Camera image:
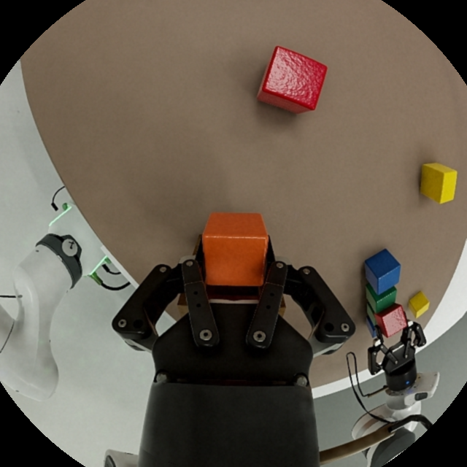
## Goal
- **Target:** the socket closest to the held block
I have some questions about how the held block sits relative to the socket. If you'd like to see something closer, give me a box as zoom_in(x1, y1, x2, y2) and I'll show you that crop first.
zoom_in(160, 190, 280, 310)
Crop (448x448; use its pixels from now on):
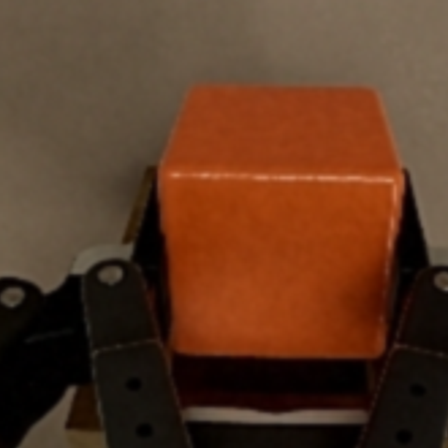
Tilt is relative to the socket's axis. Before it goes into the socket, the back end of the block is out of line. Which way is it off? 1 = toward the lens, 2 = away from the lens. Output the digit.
2
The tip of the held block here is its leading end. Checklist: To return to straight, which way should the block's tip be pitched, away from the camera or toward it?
The tip should be pitched 3.5° away from the camera.
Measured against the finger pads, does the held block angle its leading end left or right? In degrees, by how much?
left, 0.1°
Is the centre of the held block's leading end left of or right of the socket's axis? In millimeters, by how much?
right, 2.6 mm
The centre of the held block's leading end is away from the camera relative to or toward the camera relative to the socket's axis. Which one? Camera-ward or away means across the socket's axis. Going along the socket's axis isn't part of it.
away
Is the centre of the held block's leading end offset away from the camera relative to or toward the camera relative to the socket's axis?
away
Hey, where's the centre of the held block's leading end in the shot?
[279, 297]
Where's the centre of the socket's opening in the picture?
[269, 319]
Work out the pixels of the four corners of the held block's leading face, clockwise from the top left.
[196, 243], [365, 247], [382, 362], [172, 357]
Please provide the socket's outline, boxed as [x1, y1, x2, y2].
[157, 257, 375, 394]
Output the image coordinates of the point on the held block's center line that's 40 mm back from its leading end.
[281, 157]
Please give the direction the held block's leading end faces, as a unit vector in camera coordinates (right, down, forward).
[-0.01, 0.89, 0.45]
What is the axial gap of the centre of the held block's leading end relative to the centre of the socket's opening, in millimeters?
5.9 mm
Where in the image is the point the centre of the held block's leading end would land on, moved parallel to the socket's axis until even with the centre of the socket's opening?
[279, 314]
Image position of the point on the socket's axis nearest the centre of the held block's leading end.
[269, 302]
